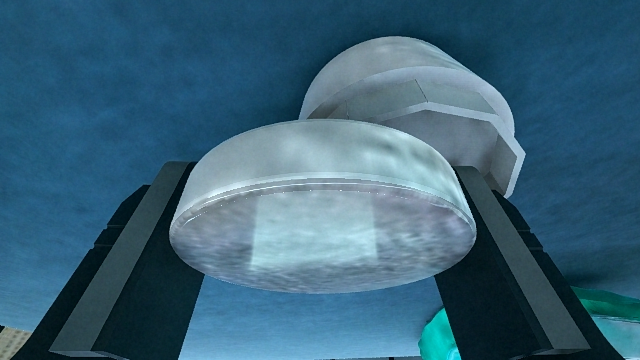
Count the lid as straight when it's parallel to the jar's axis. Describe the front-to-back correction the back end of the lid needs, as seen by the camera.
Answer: Leaning toward the camera

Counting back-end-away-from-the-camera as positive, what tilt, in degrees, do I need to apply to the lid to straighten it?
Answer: -7 degrees

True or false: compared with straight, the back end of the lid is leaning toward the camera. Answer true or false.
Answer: false

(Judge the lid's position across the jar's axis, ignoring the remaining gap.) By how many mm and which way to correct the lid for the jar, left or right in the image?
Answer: 18.4 mm right

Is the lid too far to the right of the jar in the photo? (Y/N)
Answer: N
